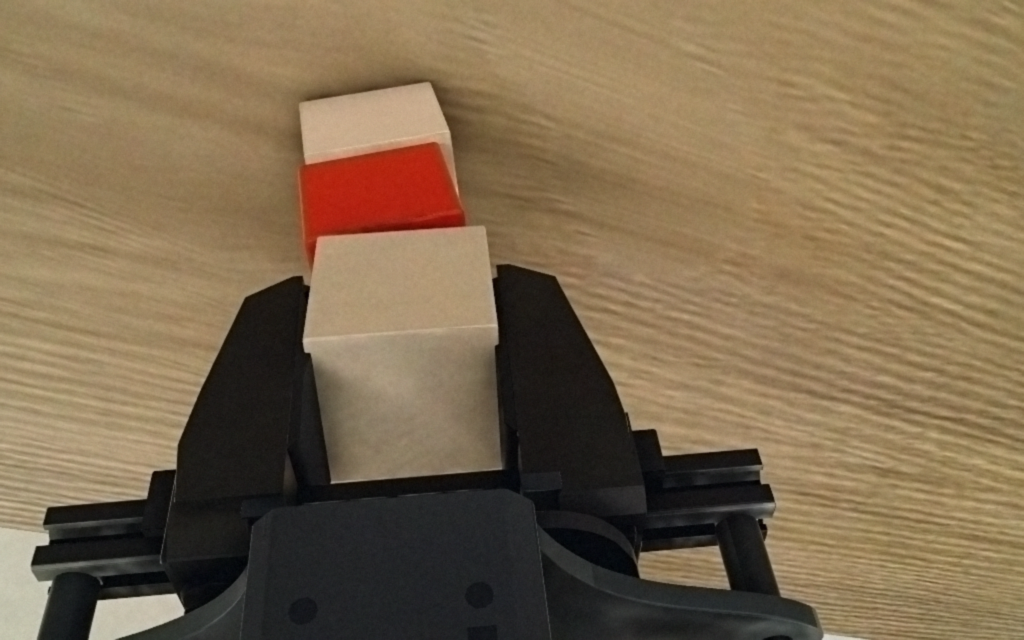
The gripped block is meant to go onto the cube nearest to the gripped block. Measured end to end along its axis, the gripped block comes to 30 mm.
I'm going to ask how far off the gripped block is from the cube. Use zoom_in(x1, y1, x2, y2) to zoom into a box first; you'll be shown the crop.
zoom_in(220, 120, 530, 430)
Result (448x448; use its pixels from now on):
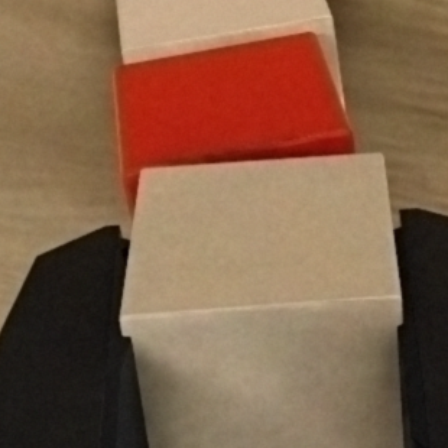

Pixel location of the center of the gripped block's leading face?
(273, 259)

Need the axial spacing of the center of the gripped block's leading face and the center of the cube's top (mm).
6.2 mm

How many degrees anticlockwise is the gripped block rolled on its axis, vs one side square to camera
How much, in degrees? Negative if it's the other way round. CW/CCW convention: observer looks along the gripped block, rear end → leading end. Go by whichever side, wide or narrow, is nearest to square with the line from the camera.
5.0

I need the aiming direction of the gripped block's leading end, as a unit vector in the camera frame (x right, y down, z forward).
[-0.09, -0.58, 0.81]

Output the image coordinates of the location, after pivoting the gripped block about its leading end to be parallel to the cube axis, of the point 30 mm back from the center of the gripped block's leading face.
(306, 412)

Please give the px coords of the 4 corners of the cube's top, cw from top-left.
(116, 173), (354, 129), (379, 310), (163, 353)

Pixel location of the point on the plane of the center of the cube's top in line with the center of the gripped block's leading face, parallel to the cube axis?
(267, 233)

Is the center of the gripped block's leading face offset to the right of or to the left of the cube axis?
right

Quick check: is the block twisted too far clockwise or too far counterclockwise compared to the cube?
clockwise

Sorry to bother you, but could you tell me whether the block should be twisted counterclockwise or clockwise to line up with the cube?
Counterclockwise

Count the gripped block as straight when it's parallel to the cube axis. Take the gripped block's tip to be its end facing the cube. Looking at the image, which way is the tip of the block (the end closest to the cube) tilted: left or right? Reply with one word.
right

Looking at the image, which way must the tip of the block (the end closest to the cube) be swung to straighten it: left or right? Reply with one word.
left

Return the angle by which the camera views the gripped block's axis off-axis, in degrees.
34.5 deg

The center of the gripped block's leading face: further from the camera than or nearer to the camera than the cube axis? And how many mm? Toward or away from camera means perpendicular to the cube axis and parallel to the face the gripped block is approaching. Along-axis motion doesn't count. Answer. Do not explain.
nearer, 1.5 mm

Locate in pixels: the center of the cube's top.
(255, 245)

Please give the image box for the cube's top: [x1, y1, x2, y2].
[116, 129, 379, 353]

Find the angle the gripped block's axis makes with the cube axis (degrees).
6.8 deg
